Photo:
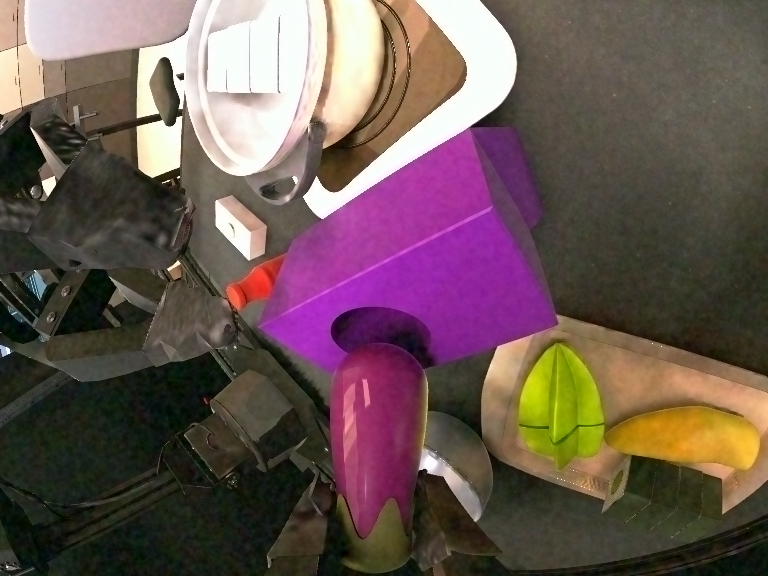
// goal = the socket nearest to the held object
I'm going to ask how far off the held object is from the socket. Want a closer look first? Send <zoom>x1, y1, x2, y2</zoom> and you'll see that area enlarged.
<zoom>170, 196, 550, 576</zoom>
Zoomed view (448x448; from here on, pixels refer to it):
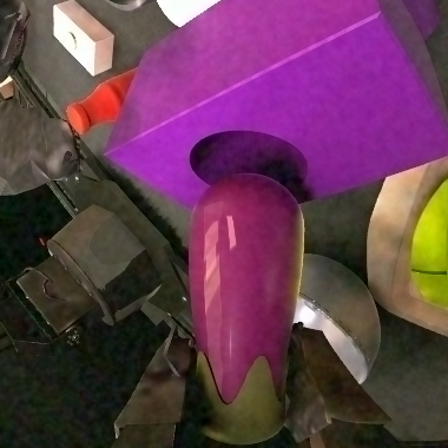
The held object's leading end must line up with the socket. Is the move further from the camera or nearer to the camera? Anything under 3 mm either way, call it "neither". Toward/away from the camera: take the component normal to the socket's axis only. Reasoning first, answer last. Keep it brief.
Leading end at [249, 176], socket at [248, 167]
Gap along the axis ≈ 2.7 mm
Pushed straight in, it lands at [250, 168]
Its miss has a component of 0.2 px further from the camera
Scale that way ≈ 1.87 px/mm
Offset = 0.2 / 1.87 = 0.1 mm
So: neither
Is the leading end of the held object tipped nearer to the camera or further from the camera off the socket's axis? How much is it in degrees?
12° nearer
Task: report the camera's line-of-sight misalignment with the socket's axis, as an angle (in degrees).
57
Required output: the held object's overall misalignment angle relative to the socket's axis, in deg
13
